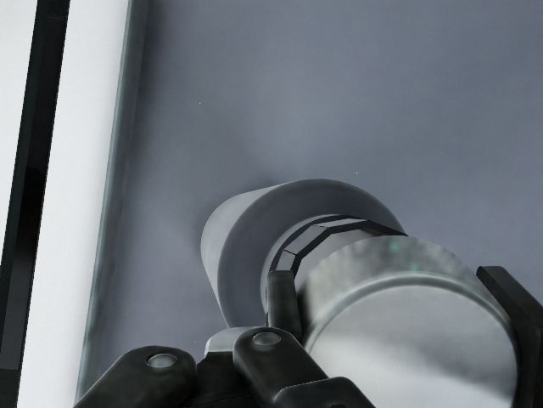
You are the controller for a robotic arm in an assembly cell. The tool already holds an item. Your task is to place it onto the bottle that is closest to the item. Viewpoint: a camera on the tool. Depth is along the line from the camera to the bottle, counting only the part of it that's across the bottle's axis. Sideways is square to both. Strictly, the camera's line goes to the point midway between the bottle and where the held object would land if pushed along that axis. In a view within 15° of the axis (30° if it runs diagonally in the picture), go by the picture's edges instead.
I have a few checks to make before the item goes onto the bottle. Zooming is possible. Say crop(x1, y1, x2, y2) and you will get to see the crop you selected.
crop(210, 88, 530, 408)
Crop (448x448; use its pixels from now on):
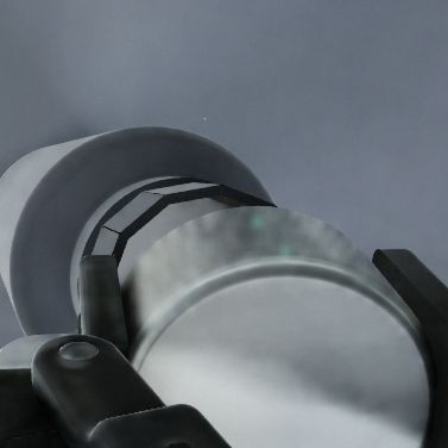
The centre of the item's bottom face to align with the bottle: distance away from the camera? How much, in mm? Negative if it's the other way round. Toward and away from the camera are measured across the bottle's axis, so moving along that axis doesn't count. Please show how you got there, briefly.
Leading end at (249, 339), bottle at (212, 299)
Gap along the axis ≈ 14.6 mm
Pushed straight on, it lands at (225, 325)
Its miss has a component of 24.0 px away from the camera
Scale that way ≈ 5.04 px/mm
Offset = 24.0 / 5.04 = 4.8 mm
=> -4.8
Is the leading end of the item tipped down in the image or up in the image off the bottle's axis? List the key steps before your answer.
Leading end at (249, 339)
20 mm back along its center line: (271, 399)
If it were straight, that would be at (290, 364)
The difference has a component of 39.9 px down in the image
At about 6.52 px/mm, that's 39.9 / 6.52 = 6.1 mm
Its back end leans asin(6.1 / 20) = 18° that way, so its leading end points up in the image
=> Up
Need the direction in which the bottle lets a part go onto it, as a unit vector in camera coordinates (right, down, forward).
[-0.13, 0.01, 0.99]
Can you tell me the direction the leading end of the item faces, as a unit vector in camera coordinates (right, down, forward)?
[0.00, -0.27, 0.96]
